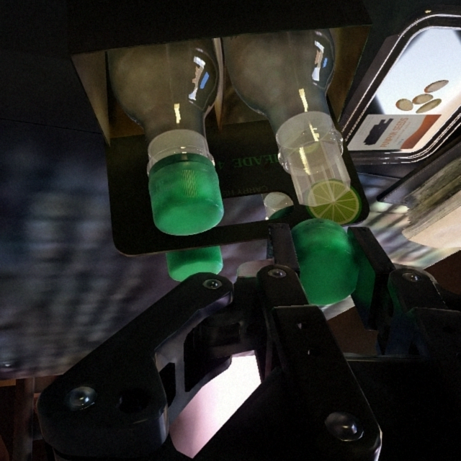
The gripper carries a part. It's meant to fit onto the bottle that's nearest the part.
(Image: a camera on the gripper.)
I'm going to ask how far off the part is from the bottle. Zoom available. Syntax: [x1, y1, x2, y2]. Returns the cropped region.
[250, 140, 420, 310]
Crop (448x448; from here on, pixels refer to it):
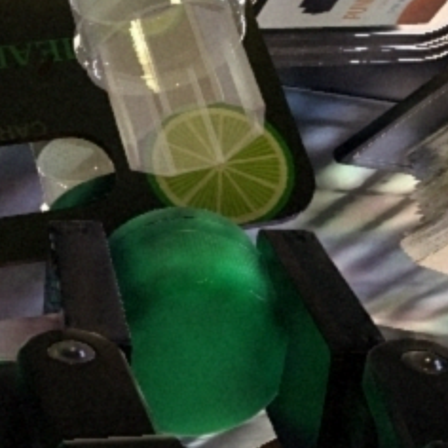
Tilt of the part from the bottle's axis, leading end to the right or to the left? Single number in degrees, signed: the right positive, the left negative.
0
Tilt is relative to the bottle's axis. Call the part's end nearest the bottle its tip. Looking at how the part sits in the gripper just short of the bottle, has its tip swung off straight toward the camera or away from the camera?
Its tip has swung 35° away from the camera.
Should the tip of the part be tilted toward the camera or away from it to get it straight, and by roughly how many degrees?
Toward the camera, 35°
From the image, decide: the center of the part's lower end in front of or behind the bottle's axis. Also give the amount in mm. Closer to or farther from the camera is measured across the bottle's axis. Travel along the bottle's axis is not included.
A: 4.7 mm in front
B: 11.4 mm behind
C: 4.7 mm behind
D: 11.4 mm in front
B
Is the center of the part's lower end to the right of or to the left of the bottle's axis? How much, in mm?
left, 9.0 mm
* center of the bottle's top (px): (195, 138)
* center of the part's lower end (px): (174, 281)
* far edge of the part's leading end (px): (196, 348)
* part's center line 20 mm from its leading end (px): (195, 362)
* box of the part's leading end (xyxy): [87, 206, 261, 351]
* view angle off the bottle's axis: 62°
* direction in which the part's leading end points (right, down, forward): [0.03, -0.50, 0.87]
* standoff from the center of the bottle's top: 15.5 mm
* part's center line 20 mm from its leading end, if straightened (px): (213, 410)
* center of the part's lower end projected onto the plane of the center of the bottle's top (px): (146, 190)
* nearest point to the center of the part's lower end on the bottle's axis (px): (227, 234)
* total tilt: 35°
